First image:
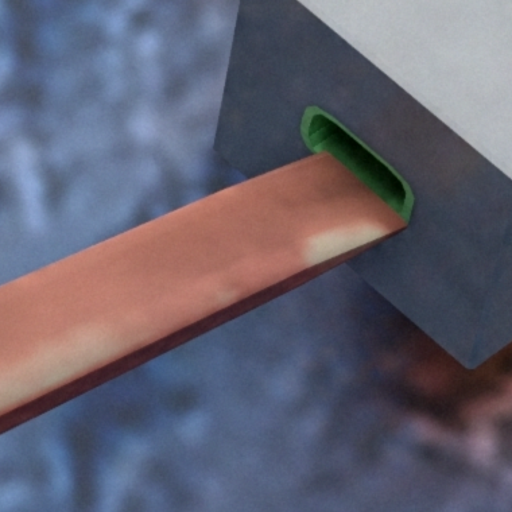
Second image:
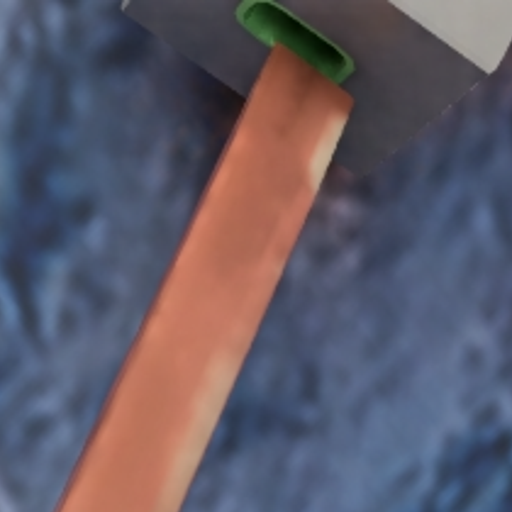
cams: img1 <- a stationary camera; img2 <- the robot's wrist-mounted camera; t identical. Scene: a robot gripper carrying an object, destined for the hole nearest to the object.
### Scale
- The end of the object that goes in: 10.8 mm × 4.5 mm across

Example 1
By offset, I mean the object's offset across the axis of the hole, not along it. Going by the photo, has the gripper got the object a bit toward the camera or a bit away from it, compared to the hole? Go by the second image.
A bit toward the camera, 0.7 mm.
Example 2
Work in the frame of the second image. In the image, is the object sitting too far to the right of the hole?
Yes
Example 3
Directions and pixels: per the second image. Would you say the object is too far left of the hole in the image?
No
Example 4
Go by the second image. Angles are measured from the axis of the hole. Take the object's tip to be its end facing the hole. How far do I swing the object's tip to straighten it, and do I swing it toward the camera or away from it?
14°, toward the camera
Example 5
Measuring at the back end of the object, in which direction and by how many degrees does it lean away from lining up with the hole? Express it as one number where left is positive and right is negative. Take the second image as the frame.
-2°
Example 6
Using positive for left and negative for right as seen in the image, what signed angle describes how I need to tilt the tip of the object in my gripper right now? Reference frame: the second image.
-2°
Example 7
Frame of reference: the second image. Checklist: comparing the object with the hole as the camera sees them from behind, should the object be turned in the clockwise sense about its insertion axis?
No
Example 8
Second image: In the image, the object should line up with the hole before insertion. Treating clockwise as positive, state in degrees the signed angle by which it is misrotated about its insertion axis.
+2°
